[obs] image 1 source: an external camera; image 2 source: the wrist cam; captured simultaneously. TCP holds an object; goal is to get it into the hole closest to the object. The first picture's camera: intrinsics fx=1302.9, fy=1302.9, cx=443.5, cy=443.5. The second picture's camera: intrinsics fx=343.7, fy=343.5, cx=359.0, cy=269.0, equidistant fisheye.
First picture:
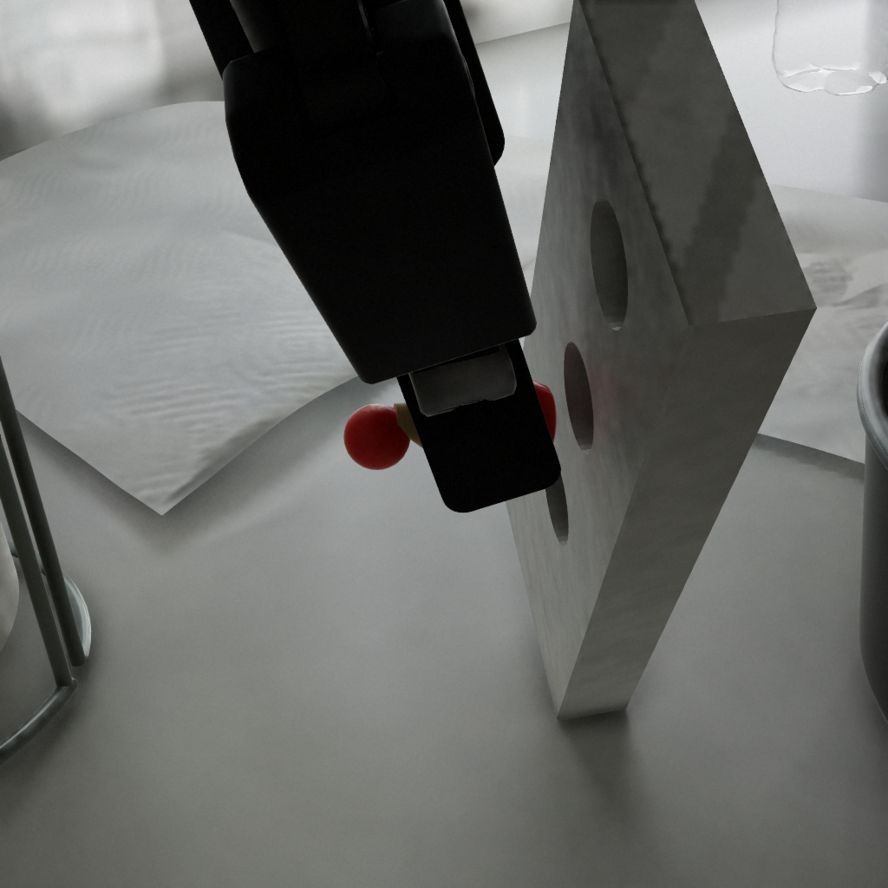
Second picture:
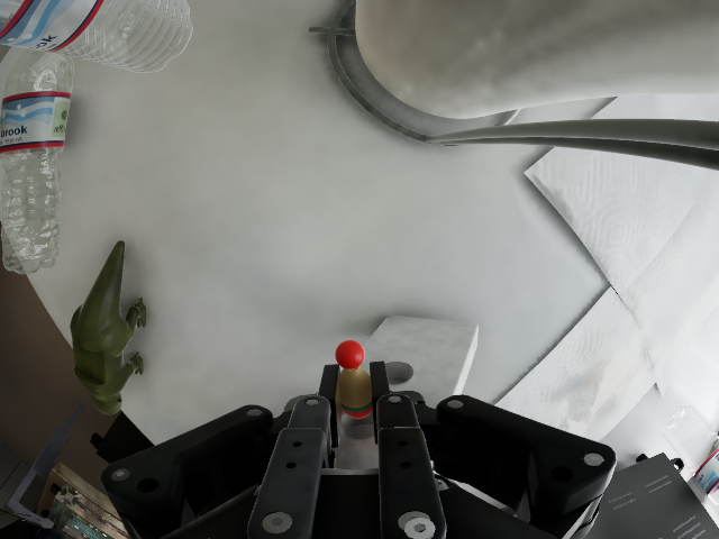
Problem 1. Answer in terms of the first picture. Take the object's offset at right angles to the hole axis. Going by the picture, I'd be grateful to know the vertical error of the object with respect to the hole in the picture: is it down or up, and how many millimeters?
Down, 3.1 mm

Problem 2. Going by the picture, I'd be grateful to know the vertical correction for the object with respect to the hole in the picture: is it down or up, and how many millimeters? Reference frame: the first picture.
Up, 3.1 mm

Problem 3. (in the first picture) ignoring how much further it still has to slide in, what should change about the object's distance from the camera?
make it closer

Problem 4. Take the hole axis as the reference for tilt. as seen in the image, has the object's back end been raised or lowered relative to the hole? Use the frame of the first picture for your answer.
it's been raised.

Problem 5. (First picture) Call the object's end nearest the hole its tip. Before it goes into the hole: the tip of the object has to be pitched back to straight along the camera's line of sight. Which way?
Toward the lens

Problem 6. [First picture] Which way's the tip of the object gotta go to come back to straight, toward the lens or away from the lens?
Toward

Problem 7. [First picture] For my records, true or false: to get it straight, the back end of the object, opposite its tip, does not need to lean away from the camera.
False
